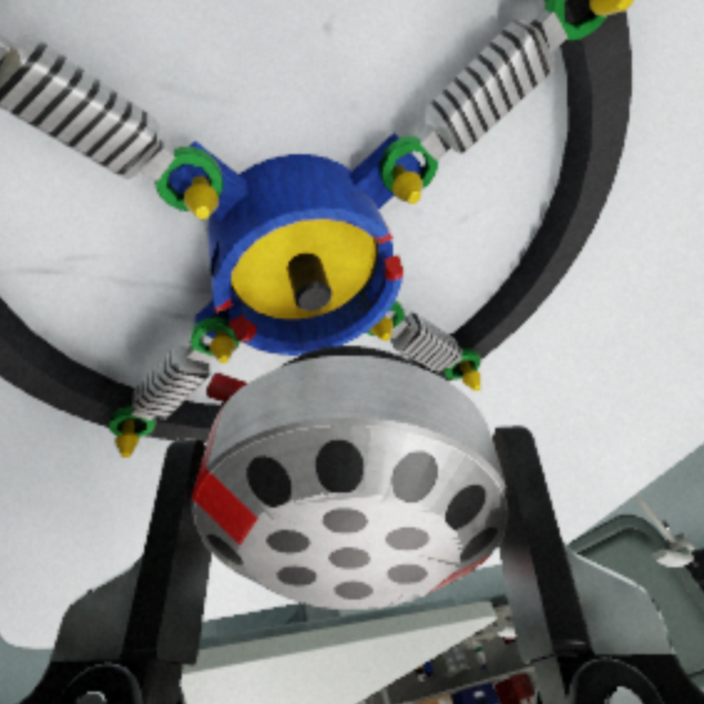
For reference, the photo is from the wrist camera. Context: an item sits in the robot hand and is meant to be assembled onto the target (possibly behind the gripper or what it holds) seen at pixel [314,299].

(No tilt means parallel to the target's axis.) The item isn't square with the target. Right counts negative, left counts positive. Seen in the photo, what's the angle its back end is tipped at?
12°

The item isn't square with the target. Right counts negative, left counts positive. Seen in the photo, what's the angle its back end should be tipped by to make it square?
-12°

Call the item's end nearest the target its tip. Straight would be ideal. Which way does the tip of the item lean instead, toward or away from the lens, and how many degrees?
Away from the lens, 12°

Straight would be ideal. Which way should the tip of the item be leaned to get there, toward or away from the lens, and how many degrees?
Toward the lens, 12°

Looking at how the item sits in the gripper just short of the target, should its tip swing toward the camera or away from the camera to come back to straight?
Its tip should swing 12° toward the camera.
